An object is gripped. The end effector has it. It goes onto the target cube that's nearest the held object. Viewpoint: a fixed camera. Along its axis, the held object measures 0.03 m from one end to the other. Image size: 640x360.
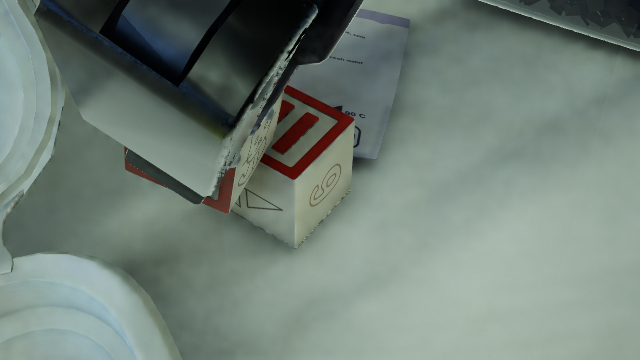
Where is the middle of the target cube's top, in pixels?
(283, 125)
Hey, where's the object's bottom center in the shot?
(202, 152)
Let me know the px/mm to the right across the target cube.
3.6
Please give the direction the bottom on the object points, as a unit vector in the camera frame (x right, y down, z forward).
[-0.18, 0.60, 0.78]
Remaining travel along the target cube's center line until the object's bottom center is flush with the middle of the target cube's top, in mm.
3 mm
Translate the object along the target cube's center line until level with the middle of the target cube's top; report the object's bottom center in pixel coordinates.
(203, 159)
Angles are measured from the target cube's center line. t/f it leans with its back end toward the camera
true
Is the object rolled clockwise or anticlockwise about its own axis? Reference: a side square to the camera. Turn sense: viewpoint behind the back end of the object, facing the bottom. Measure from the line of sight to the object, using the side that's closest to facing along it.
clockwise
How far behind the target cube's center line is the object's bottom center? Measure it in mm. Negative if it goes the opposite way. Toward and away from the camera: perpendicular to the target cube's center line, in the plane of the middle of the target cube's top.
-11
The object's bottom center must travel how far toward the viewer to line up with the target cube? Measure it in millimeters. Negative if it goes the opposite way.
-11
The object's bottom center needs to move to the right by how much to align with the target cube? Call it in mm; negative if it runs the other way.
23
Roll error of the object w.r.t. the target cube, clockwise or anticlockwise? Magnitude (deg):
anticlockwise, 15°
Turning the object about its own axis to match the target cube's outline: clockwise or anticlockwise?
clockwise
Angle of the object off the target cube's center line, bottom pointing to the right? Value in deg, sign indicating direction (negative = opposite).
-9
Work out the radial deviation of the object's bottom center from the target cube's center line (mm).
25 mm
